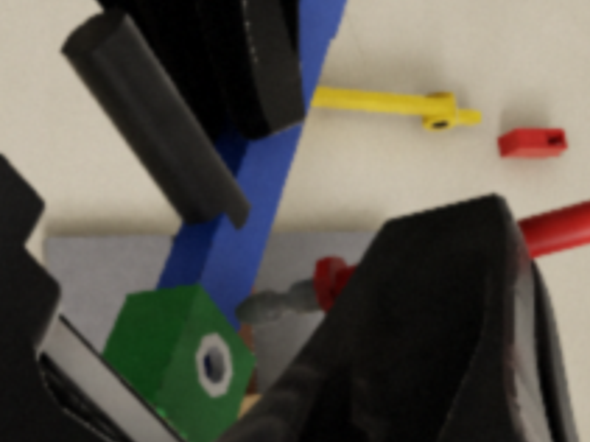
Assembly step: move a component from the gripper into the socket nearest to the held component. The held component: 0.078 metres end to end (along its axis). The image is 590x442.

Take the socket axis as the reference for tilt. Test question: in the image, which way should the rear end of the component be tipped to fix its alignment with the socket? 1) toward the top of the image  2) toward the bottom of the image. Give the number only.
2

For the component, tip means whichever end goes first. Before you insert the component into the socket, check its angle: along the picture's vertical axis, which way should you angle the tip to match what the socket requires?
Up

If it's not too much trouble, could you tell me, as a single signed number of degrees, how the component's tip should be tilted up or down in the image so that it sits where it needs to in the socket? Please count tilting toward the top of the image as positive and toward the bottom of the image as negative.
+7°

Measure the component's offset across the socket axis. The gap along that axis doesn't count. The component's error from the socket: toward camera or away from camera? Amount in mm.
Away from camera, 4.7 mm.

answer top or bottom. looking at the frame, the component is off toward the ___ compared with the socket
top

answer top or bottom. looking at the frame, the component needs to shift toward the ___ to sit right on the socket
bottom
